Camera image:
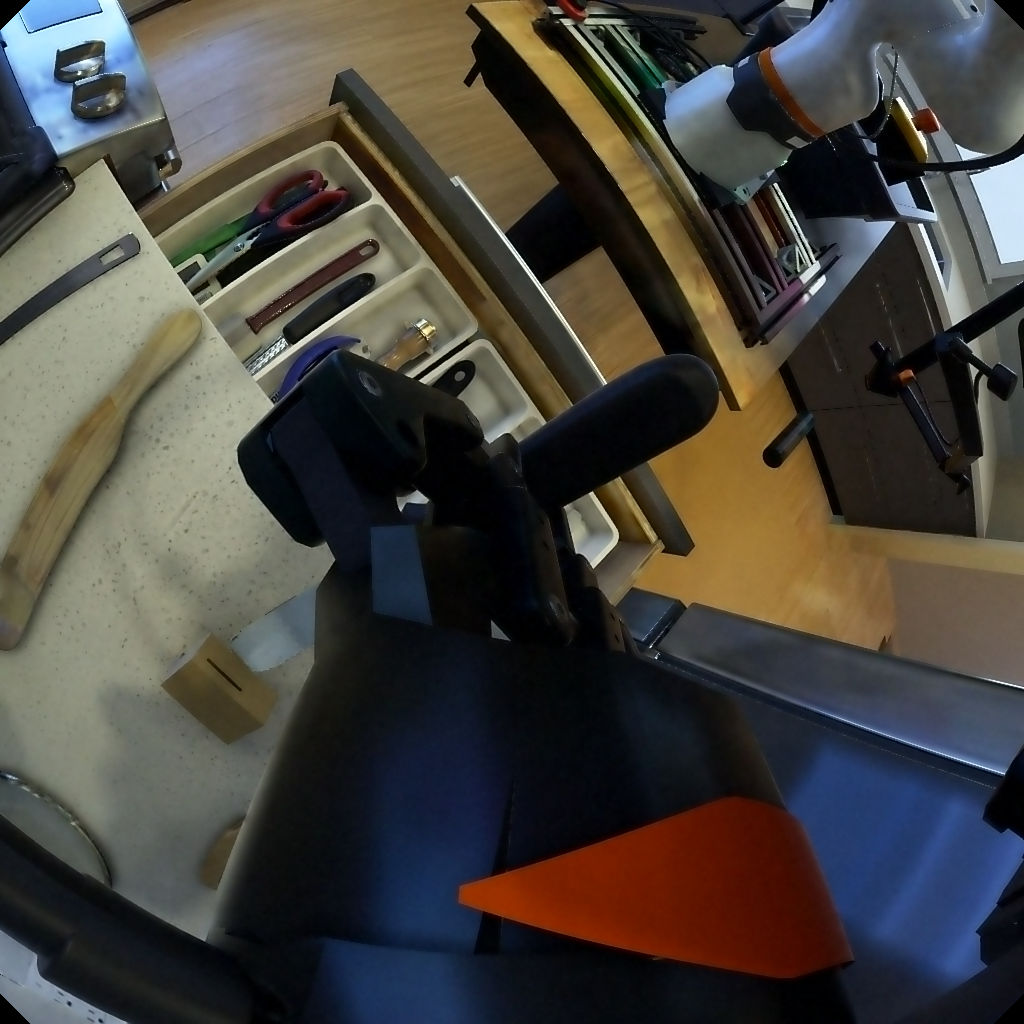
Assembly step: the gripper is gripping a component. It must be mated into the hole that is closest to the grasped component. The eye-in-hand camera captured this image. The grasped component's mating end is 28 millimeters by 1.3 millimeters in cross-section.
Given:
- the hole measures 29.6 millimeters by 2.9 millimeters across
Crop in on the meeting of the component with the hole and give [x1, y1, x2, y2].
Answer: [170, 500, 360, 690]
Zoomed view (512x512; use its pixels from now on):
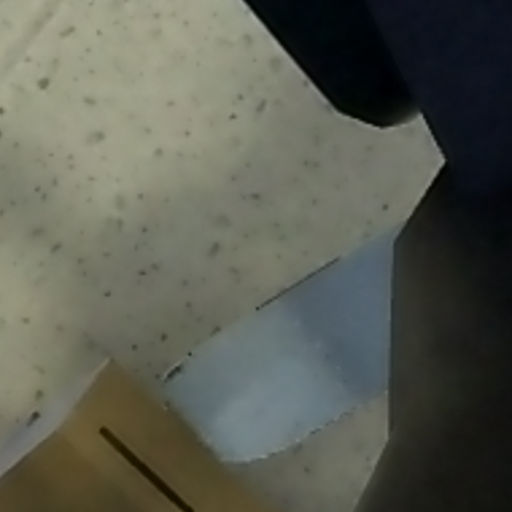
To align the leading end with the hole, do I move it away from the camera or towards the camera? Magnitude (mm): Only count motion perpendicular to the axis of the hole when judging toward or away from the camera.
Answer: 2.3 mm towards
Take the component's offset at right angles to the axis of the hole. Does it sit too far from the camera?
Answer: Yes.
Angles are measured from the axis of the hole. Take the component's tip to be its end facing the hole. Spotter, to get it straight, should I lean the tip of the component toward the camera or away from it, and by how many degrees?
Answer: Toward the camera, 7°
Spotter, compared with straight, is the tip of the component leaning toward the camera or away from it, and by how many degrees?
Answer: Away from the camera, 7°
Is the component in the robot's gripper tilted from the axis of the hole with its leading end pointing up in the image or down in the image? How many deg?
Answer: 2° up
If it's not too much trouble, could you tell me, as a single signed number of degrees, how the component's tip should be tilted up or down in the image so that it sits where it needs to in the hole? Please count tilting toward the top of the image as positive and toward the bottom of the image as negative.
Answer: -2°
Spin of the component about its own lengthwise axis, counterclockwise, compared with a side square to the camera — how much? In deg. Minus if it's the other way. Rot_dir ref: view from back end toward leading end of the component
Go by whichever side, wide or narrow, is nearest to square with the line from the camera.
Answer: 14
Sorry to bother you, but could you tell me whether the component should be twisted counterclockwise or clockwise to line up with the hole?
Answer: Counterclockwise
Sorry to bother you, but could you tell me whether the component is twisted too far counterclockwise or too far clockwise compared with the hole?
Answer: Clockwise
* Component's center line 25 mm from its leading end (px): [238, 399]
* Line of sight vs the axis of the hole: 38°
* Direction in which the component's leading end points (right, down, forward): [-0.81, 0.48, 0.34]
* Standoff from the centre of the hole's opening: 16.9 mm
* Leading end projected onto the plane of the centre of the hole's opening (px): [147, 460]
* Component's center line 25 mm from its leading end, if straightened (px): [245, 390]
